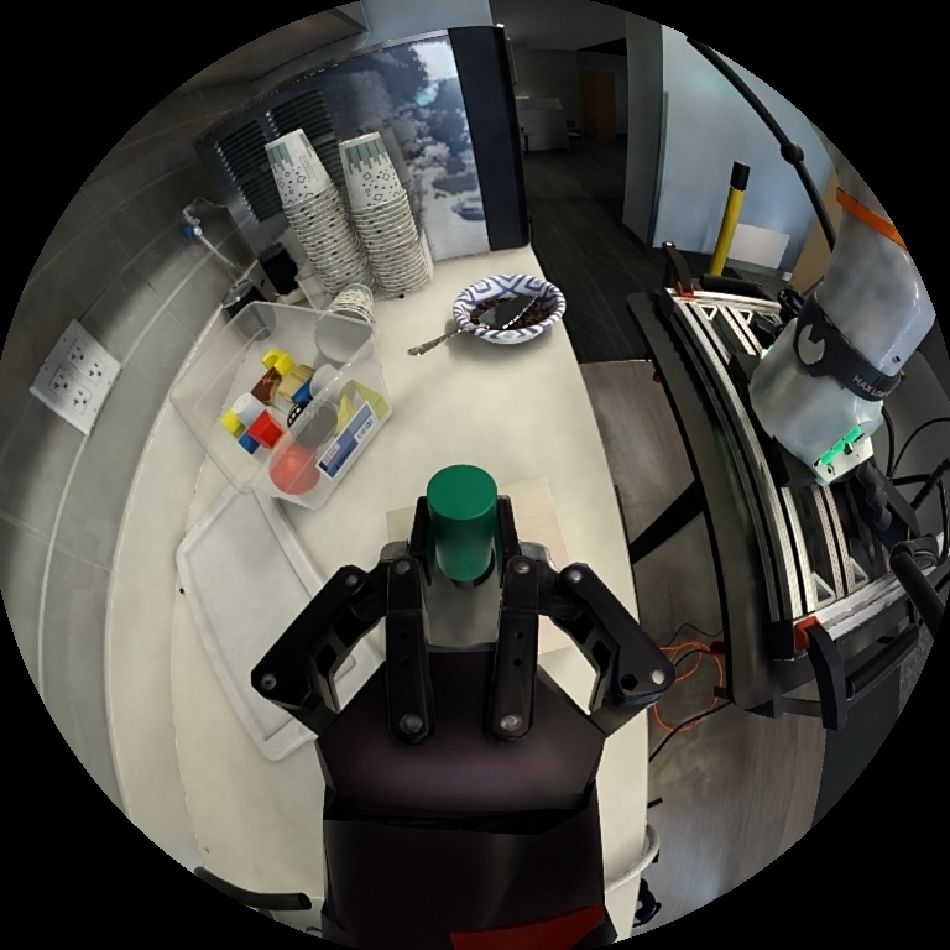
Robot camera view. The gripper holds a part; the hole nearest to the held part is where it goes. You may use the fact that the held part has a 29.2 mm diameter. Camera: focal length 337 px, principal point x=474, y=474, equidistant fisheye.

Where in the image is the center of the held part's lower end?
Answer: x=464, y=557
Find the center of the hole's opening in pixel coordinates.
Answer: x=466, y=560
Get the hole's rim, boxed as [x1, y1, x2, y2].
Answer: [438, 533, 495, 588]
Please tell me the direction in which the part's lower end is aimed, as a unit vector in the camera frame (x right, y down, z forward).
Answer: [-0.01, 0.65, 0.76]
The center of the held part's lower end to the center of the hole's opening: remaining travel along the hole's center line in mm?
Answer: Can't tell exactly from this far: roughly 0 to 18 mm. A closer look would settle it.
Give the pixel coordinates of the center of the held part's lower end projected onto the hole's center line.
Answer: x=464, y=557
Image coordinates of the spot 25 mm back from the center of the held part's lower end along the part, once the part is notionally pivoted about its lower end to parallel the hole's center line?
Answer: x=454, y=546
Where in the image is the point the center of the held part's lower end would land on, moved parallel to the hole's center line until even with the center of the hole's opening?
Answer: x=466, y=560
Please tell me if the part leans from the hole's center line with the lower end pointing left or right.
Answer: left
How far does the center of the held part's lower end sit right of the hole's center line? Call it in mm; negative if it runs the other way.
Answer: 0.0
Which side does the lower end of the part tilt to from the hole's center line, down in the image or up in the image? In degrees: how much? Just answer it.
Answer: 14° down
